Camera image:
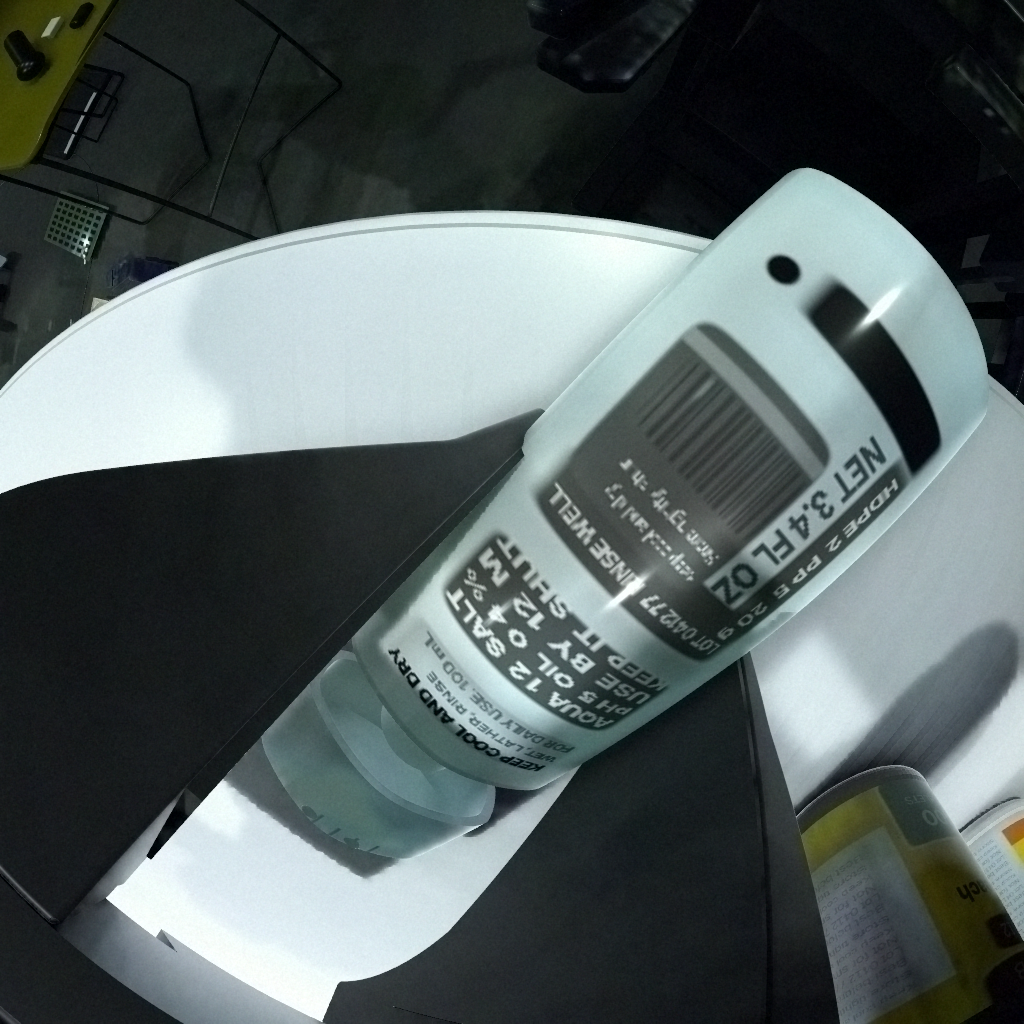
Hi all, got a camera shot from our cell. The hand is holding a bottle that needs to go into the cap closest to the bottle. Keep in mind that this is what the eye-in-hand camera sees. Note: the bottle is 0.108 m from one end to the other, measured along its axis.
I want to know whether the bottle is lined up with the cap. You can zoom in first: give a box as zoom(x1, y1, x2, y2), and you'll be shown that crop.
zoom(330, 450, 790, 910)
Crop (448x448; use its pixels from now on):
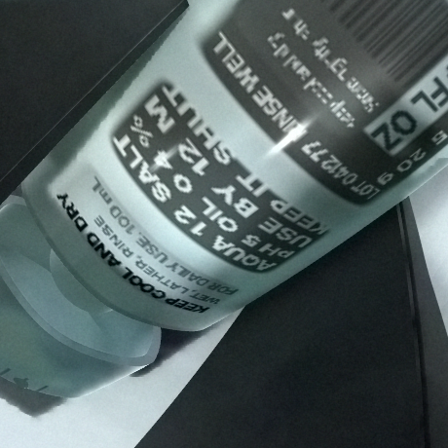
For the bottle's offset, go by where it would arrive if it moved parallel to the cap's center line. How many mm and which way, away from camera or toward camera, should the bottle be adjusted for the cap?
2.4 mm toward the camera.
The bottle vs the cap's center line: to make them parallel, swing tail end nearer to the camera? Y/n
No
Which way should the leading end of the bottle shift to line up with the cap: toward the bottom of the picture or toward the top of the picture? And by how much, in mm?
Down, 0.4 mm
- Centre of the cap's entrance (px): x=75, y=283
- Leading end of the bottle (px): x=87, y=272
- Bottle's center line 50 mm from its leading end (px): x=279, y=118
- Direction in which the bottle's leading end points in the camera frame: [-0.65, 0.66, 0.37]
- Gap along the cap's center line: 2.2 mm
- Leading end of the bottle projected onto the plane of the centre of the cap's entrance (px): x=81, y=277
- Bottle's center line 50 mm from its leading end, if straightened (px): x=285, y=112
